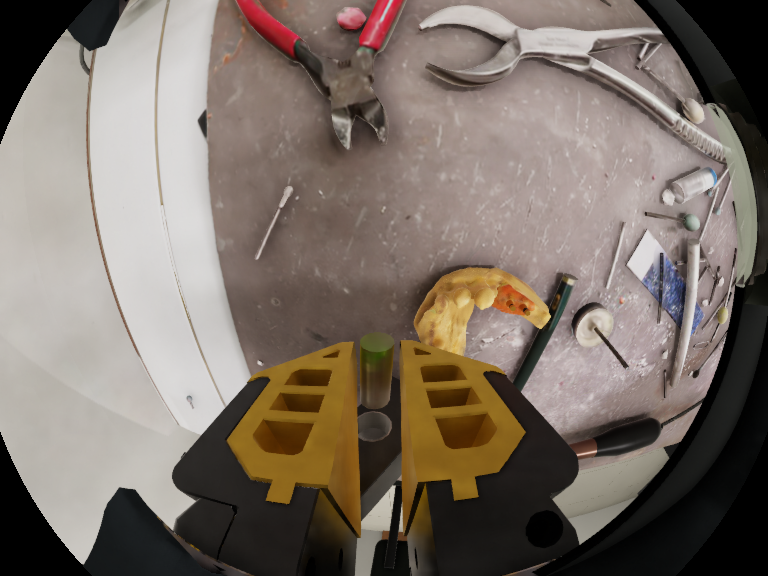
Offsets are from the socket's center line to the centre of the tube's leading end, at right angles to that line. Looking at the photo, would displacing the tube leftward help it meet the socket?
Yes

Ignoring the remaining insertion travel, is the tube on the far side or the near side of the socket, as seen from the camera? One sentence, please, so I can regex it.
It is on the near side.

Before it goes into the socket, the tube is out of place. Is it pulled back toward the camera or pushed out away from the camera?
Pulled back
